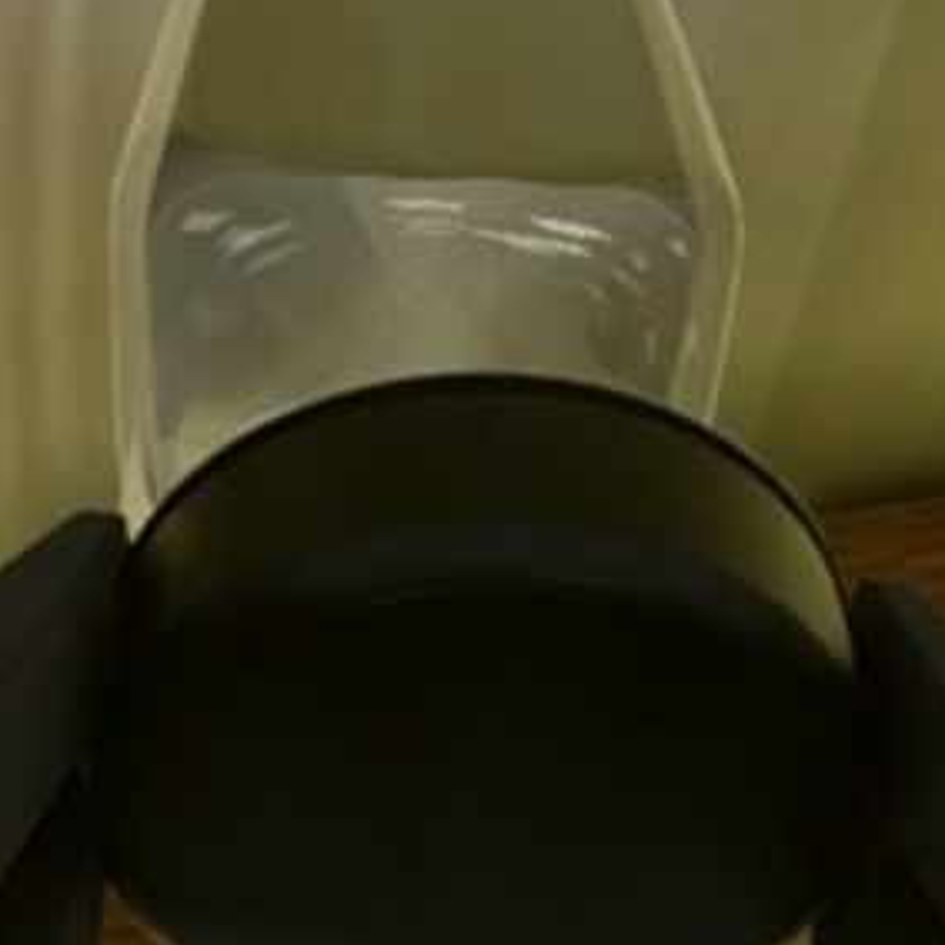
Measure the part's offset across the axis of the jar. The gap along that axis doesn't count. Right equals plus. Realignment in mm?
-4 mm
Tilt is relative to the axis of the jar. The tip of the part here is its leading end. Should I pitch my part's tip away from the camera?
No.
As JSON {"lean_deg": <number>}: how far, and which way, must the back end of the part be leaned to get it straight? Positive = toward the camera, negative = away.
{"lean_deg": -2}
